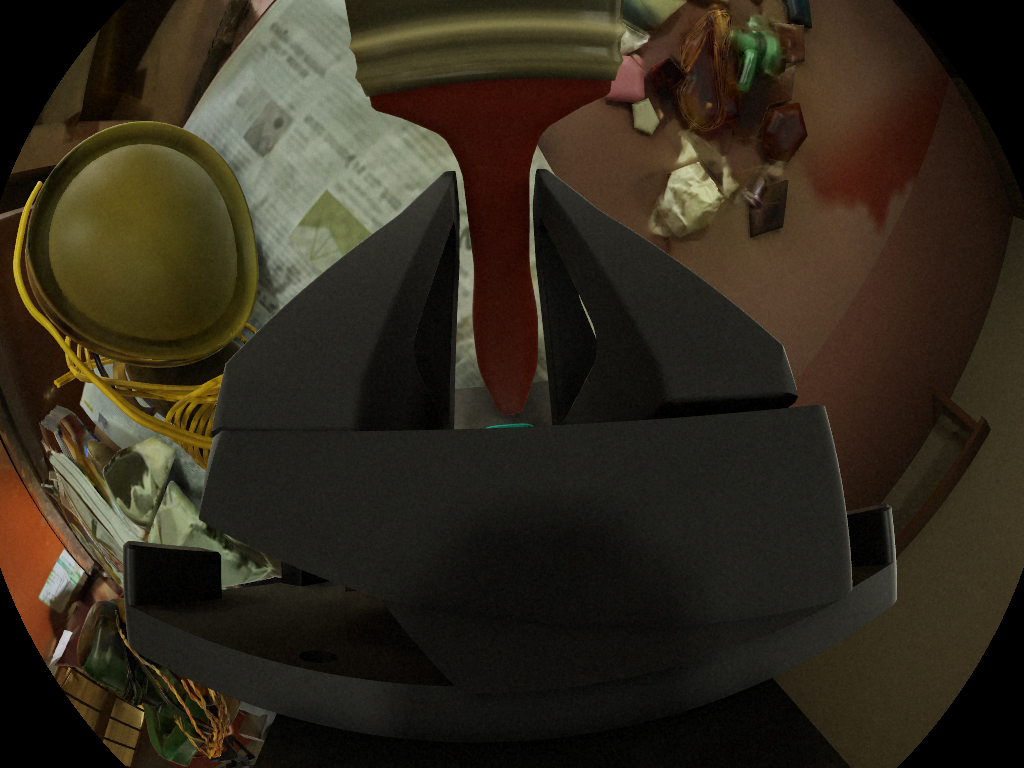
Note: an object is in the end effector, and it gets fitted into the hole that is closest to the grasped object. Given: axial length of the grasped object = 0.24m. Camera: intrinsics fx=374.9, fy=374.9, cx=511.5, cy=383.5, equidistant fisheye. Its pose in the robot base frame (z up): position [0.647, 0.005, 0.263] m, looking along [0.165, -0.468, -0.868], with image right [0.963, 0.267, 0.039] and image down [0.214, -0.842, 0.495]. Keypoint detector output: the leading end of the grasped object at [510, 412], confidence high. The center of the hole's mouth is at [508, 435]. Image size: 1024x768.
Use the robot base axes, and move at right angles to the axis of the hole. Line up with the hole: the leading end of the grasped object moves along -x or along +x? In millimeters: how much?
-x, 1 mm

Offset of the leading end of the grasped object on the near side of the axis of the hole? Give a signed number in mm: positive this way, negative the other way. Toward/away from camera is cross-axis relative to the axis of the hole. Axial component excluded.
-11

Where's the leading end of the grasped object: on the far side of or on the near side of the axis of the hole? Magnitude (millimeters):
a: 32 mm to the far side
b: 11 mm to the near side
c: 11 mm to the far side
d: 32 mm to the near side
c

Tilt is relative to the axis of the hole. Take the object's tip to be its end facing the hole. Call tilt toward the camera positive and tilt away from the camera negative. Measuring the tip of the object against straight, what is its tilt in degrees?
-8°

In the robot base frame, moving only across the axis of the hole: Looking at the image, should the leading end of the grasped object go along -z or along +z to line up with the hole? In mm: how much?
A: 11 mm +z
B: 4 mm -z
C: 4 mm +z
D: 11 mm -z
A

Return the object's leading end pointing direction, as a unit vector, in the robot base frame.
[0.28, -0.85, -0.44]

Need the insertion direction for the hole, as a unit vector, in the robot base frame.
[0.31, -0.90, -0.31]

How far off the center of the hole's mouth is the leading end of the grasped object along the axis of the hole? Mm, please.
3 mm

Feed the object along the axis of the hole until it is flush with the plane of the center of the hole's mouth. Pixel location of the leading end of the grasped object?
[511, 416]

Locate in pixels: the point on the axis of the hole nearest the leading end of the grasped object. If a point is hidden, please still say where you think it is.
[507, 431]
